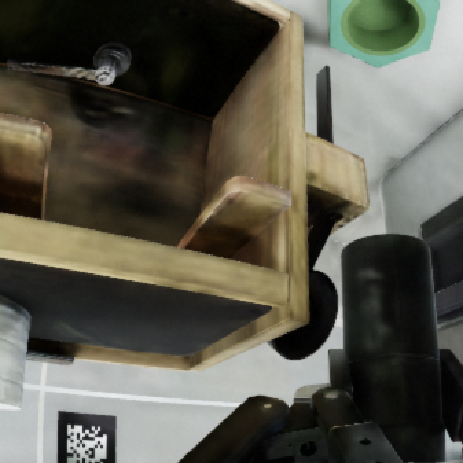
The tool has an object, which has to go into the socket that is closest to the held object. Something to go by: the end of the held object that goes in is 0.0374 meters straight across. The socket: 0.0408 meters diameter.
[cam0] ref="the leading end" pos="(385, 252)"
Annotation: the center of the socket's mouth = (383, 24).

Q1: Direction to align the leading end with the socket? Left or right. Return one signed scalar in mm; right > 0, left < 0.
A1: 18.0
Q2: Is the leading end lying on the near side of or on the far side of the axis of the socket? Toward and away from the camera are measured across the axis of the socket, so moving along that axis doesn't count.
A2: Far side
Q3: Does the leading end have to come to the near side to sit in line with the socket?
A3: Yes
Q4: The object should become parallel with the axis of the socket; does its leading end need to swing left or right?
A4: Left
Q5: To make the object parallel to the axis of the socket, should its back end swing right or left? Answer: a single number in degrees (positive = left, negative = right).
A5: -2
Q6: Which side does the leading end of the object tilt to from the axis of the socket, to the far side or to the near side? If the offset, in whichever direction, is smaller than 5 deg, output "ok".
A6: ok
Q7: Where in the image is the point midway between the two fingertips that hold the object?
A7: (387, 370)
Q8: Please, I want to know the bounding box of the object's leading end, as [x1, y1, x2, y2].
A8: [340, 232, 429, 268]
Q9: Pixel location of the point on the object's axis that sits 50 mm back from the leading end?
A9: (392, 372)
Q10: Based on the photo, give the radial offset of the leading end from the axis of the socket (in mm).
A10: 27.2 mm
